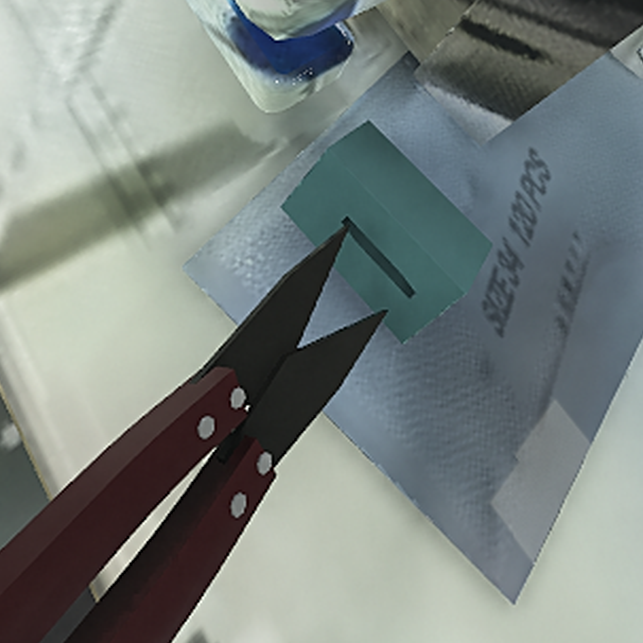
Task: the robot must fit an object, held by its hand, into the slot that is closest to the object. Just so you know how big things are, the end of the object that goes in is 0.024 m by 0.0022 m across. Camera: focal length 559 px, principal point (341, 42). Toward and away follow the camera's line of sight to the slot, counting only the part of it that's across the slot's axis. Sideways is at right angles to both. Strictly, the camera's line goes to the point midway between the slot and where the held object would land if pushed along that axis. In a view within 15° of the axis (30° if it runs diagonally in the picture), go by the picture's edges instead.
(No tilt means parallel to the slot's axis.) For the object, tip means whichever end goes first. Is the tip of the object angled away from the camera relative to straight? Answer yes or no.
no
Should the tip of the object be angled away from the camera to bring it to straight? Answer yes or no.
yes
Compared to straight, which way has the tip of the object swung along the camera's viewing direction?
Toward the camera
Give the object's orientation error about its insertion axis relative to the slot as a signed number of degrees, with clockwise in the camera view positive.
27°
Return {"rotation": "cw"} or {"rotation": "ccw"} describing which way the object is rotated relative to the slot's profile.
{"rotation": "cw"}
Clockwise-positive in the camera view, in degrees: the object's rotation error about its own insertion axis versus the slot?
27°
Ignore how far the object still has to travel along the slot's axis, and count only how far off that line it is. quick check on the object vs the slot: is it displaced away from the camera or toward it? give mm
toward the camera, 6.9 mm
